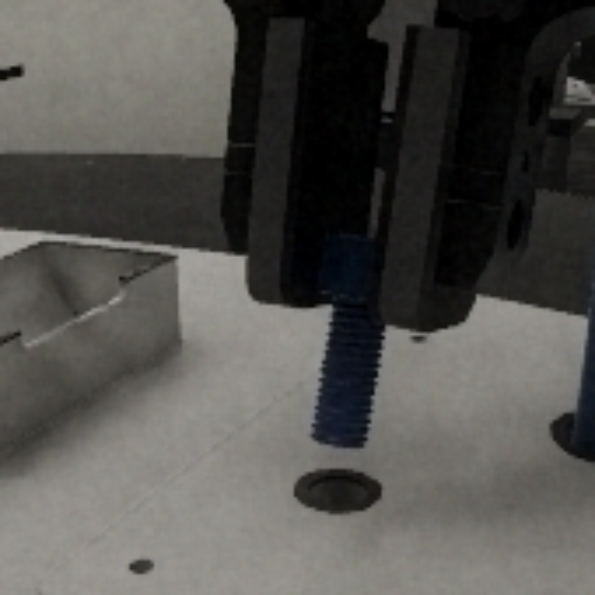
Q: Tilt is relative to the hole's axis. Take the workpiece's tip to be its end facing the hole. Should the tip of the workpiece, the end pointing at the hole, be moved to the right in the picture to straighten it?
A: Yes
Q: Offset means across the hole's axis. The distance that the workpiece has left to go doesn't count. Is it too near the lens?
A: Yes
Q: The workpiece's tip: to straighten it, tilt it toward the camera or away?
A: Away, by 16°.
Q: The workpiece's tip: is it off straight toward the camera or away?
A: Toward, by 16°.
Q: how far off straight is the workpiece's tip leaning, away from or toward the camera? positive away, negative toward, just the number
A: -16°
